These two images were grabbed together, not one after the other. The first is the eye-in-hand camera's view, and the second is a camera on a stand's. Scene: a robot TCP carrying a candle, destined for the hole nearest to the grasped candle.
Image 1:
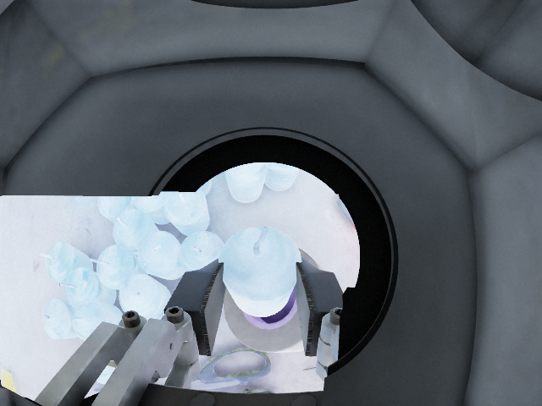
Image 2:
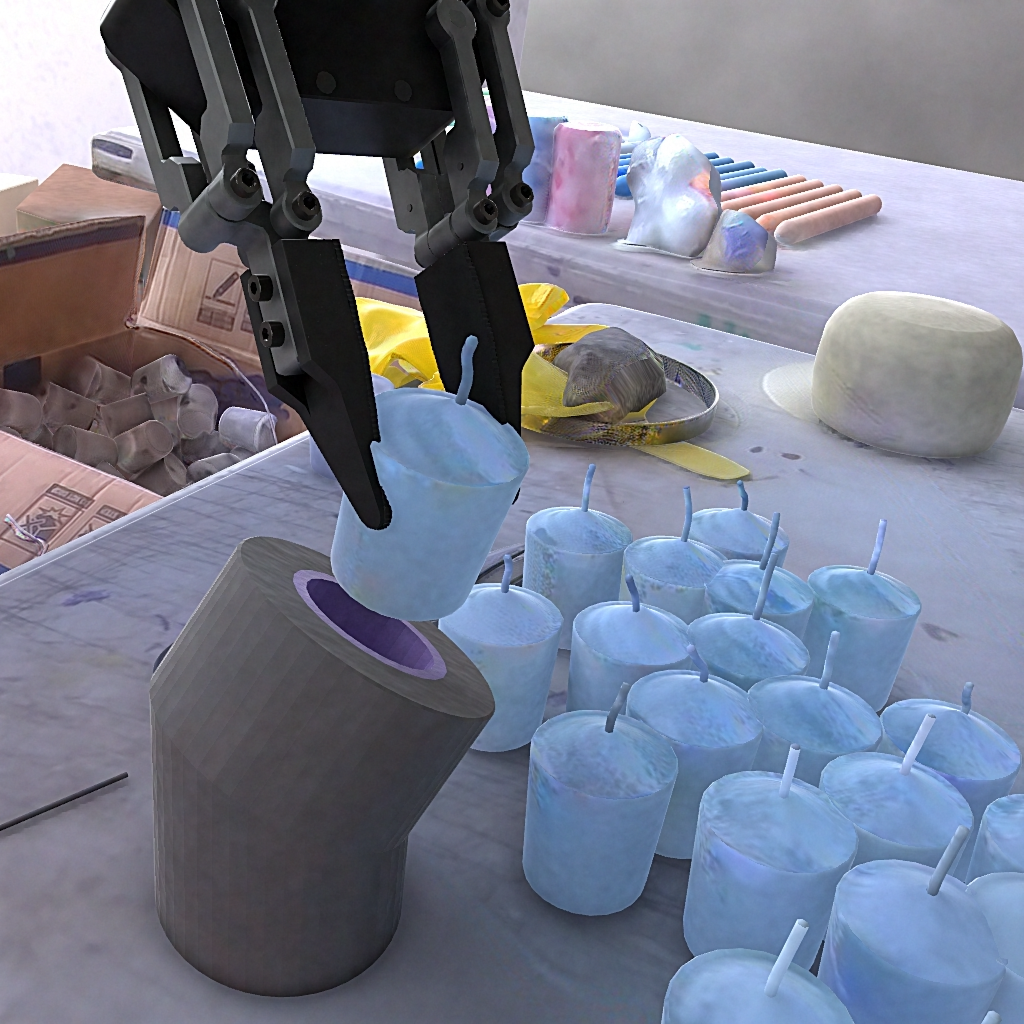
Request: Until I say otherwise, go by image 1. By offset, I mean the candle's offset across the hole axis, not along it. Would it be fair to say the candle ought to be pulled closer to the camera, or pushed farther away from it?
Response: pushed
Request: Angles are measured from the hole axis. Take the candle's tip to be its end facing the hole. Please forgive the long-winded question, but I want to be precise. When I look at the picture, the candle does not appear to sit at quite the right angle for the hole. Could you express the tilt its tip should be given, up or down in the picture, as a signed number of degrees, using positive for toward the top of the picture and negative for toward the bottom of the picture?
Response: +18°
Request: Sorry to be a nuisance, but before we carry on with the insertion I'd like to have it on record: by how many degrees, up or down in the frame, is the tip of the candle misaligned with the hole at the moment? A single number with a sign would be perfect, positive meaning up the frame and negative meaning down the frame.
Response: -18°
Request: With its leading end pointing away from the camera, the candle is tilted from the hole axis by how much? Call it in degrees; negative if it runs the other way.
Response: 23
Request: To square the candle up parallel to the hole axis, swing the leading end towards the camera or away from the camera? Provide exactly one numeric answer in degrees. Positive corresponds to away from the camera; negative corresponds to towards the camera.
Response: -23
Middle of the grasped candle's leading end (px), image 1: (261, 290)
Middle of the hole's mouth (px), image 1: (269, 296)
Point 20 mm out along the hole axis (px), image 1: (253, 289)
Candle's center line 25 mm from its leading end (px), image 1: (260, 274)
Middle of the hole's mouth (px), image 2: (371, 623)
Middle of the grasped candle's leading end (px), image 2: (399, 576)
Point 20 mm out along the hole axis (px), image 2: (418, 554)
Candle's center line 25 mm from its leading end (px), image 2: (427, 491)
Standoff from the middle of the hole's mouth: 13.6 mm
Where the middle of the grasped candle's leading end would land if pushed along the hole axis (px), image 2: (367, 623)
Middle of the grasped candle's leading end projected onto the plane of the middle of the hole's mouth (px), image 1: (271, 295)
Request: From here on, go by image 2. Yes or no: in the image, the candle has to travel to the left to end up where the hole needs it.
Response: No
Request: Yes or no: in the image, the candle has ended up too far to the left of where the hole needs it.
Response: Yes
